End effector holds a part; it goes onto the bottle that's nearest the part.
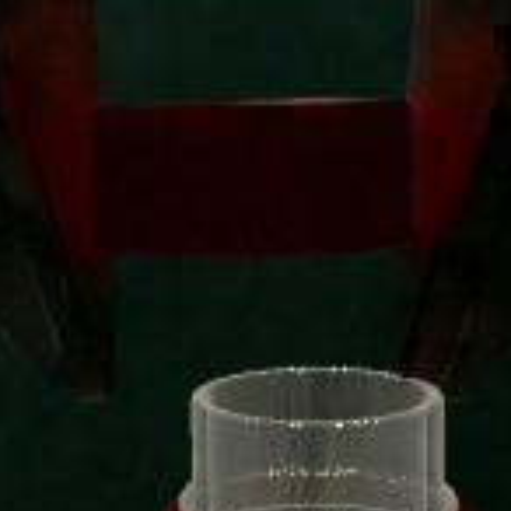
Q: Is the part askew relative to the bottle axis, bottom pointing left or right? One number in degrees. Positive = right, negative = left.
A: 0
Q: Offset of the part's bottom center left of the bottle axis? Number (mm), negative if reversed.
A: 6.1
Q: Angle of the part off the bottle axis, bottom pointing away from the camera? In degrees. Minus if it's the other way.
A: -1
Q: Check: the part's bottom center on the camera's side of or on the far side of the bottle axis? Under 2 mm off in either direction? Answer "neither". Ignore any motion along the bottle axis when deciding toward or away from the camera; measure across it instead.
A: neither
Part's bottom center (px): (251, 239)
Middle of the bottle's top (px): (315, 392)
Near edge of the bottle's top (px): (319, 423)
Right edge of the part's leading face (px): (415, 236)
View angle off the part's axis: 84 degrees
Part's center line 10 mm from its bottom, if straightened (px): (249, 136)
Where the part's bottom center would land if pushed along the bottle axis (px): (254, 392)
